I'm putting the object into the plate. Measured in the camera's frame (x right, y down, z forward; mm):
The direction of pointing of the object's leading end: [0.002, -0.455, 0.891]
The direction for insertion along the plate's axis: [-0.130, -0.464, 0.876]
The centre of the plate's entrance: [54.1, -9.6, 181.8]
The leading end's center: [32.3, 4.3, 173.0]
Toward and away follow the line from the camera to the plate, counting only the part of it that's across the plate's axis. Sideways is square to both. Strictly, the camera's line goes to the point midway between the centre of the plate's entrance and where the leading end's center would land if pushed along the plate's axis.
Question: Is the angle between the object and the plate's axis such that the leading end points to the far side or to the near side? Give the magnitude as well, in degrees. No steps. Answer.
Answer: Far side, 5°

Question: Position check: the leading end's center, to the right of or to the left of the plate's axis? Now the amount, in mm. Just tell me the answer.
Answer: Left, 23.5 mm

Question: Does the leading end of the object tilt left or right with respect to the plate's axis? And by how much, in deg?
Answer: Right, 5°
